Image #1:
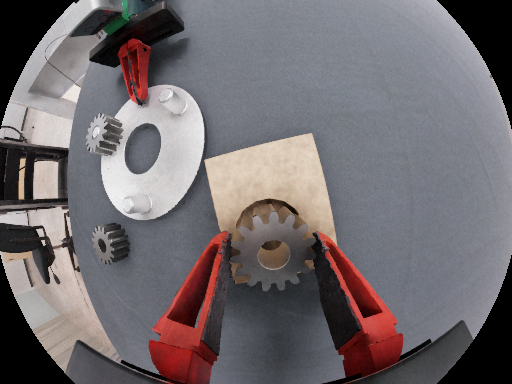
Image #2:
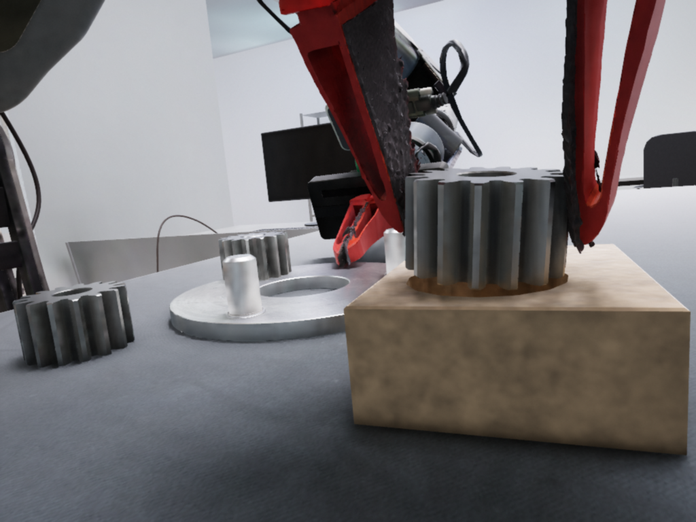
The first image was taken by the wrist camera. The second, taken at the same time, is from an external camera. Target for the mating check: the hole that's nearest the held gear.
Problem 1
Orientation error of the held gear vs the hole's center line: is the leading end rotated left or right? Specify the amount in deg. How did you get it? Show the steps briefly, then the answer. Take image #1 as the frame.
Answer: Leading end at (270, 238)
20 mm back along its center line: (273, 251)
If it were straight, that would be at (269, 248)
The difference has a component of 4.0 px right
At about 2.02 px/mm, that's 4.0 / 2.02 = 2.0 mm
Its rear end leans asin(2.0 / 20) = 6° that way, so its leading end points left
=> left, 6 degrees
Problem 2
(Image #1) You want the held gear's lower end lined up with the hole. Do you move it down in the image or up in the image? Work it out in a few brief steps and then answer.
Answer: Leading end at (270, 238), hole at (269, 233)
Gap along the axis ≈ 3.9 mm
Pushed straight in, it lands at (270, 237)
Its miss has a component of 3.5 px down in the image
Scale that way ≈ 1.55 px/mm
Offset = 3.5 / 1.55 = 2.3 mm
=> up
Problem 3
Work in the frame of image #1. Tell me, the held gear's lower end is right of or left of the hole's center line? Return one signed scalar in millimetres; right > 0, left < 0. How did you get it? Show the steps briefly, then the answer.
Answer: Leading end at (270, 238), hole at (269, 233)
Gap along the axis ≈ 3.9 mm
Pushed straight in, it lands at (270, 237)
Its miss has a component of 0.7 px right
Scale that way ≈ 1.61 px/mm
Offset = 0.7 / 1.61 = 0.4 mm
=> 0.4
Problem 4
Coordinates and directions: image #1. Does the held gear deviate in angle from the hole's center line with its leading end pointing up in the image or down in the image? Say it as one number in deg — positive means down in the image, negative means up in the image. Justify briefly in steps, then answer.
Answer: Leading end at (270, 238)
20 mm back along its center line: (273, 251)
If it were straight, that would be at (269, 248)
The difference has a component of 2.5 px down in the image
At about 1.89 px/mm, that's 2.5 / 1.89 = 1.3 mm
Its rear end leans asin(1.3 / 20) = 4° that way, so its leading end points up in the image
=> -4
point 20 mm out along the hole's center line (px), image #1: (268, 242)
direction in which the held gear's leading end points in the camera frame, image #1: [0.01, -0.06, 1.00]
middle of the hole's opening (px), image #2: (484, 277)
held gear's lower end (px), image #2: (482, 266)
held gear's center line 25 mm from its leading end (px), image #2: (485, 174)
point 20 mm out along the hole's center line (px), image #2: (480, 207)
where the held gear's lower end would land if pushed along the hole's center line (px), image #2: (483, 279)
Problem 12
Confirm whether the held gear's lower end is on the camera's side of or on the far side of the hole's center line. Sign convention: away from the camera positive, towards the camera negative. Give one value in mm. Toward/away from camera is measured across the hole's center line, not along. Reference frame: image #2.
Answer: -2.3
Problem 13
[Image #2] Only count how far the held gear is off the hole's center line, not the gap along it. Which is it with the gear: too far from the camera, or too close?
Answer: Too close to the camera, 2.3 mm.
